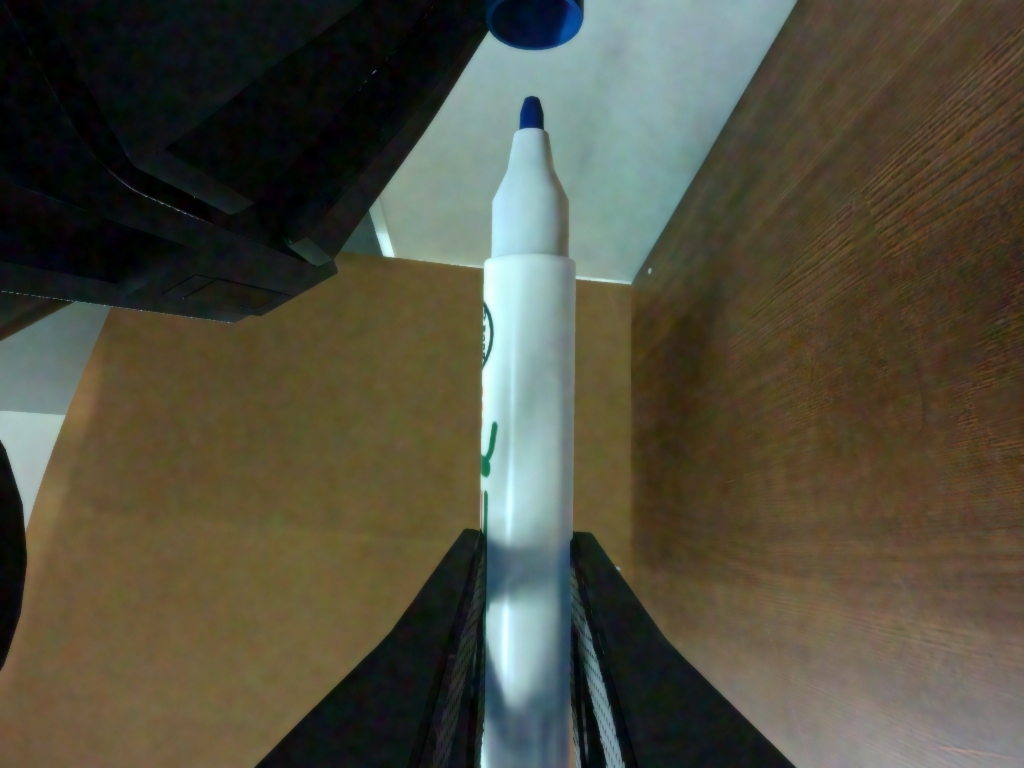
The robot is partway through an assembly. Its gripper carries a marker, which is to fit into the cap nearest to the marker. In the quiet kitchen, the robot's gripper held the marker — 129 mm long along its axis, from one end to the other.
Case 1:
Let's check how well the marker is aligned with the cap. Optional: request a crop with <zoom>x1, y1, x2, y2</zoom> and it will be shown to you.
<zoom>400, 0, 760, 360</zoom>
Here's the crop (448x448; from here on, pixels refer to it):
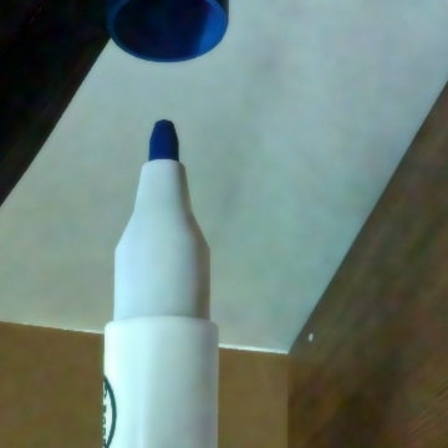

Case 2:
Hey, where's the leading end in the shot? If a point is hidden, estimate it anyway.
[164, 119]

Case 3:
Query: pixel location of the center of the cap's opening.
[167, 27]

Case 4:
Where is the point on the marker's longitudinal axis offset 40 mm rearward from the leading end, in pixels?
[160, 419]

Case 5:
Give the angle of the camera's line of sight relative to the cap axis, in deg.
58°

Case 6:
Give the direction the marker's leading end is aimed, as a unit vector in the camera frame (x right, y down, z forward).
[0.01, -1.00, -0.04]

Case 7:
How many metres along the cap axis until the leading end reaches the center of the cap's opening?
0.0091 m

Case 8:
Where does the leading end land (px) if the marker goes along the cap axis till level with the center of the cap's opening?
[165, 49]

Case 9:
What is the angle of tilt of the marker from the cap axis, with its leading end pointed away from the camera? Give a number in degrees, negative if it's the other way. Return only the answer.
0

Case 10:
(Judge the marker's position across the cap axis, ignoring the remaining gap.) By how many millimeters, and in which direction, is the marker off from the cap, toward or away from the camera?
4.7 mm away from the camera

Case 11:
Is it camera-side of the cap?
No.
